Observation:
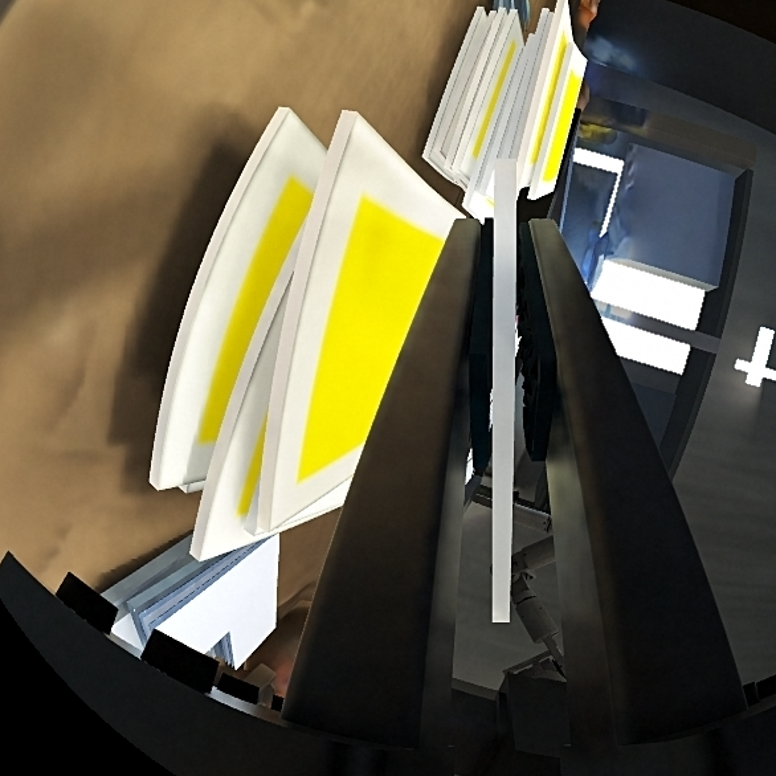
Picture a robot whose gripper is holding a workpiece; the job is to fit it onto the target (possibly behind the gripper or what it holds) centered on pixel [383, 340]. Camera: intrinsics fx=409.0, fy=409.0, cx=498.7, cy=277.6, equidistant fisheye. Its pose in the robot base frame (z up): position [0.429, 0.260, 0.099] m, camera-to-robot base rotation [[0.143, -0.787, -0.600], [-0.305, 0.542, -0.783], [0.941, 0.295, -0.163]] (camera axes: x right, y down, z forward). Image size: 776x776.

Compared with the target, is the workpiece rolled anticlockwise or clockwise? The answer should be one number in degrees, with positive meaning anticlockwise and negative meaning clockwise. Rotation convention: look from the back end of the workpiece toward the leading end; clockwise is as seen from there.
2

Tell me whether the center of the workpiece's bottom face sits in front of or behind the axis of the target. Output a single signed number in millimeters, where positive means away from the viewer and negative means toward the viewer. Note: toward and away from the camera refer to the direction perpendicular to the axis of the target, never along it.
-1.0
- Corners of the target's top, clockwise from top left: (356, 113), (469, 208), (402, 436), (262, 549)
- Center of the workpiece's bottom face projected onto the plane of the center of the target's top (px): (382, 338)

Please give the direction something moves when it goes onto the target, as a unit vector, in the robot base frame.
[0.00, 0.00, -1.00]
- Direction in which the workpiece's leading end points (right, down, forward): [-1.00, -0.01, 0.00]
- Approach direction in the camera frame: [-0.94, -0.30, 0.16]

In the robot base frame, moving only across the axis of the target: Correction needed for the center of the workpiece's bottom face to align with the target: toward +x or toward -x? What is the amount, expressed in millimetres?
1.2 mm -x
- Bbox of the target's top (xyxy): [262, 113, 469, 549]
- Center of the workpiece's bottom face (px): (494, 379)

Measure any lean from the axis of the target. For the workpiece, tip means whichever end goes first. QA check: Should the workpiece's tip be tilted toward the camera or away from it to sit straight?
The tip should be tilted 5° away from the camera.

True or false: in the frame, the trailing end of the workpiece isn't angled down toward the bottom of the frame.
True

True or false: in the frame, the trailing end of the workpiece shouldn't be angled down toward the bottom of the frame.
False
